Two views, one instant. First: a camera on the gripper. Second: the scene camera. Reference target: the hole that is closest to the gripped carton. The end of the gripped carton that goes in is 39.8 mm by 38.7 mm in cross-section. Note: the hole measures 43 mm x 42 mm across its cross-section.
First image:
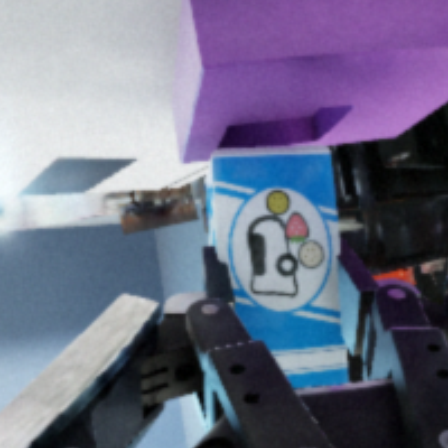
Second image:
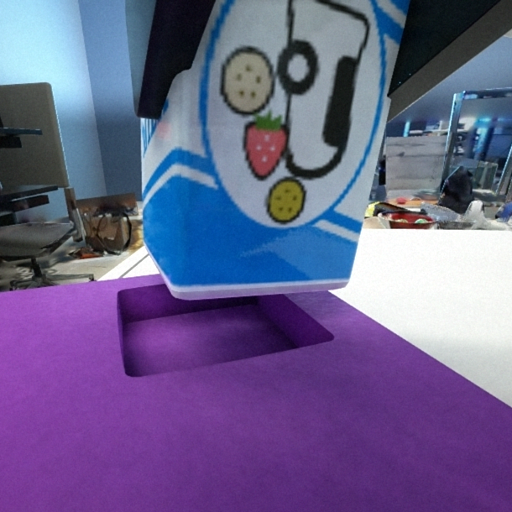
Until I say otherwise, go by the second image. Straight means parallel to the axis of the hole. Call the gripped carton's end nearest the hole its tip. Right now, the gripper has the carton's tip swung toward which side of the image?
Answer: Left
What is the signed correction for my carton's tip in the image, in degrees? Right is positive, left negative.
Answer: 5.0°
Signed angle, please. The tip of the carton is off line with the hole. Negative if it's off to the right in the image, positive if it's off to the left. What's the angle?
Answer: 5.0°
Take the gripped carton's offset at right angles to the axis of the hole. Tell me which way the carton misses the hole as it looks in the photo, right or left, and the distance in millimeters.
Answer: Right, 6 millimeters
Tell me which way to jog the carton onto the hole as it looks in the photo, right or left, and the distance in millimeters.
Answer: Left, 6 millimeters
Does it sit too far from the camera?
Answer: Yes.
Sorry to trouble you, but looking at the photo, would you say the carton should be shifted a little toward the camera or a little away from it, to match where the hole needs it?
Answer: toward
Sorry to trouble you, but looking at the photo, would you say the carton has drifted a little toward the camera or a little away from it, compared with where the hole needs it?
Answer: away
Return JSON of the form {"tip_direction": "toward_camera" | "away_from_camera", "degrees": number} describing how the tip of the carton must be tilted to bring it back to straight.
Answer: {"tip_direction": "away_from_camera", "degrees": 1.8}
